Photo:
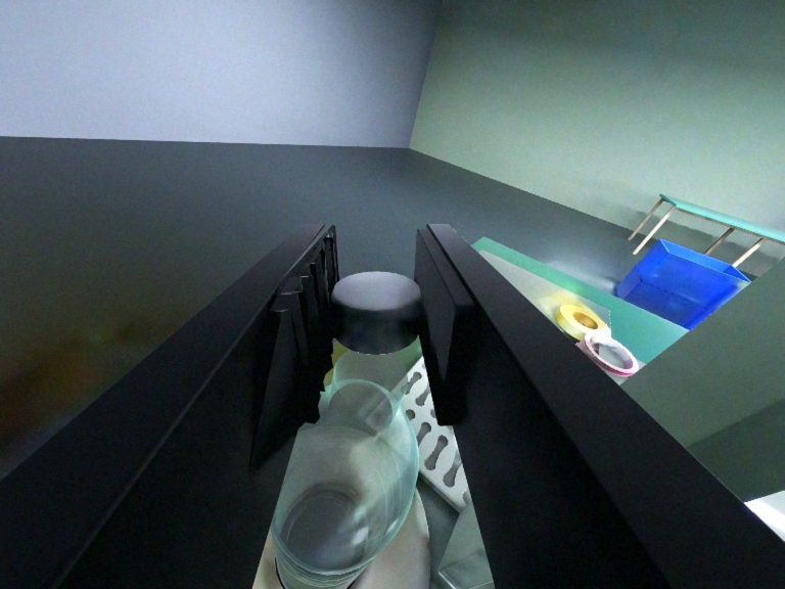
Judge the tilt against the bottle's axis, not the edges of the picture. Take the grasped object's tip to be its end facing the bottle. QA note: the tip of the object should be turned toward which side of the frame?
Left
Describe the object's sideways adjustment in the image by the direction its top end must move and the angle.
Right, 13°
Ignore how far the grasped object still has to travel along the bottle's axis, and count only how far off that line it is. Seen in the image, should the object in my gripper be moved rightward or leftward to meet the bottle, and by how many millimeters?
Rightward, 2.0 mm
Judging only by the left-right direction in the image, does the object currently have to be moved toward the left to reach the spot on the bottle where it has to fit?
No
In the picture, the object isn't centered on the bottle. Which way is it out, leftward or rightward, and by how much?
Leftward, 2.0 mm
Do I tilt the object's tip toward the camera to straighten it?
No.
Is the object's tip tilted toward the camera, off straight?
Yes.
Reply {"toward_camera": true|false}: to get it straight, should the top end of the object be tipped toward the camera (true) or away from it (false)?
{"toward_camera": true}
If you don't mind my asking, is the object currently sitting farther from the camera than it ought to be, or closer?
farther
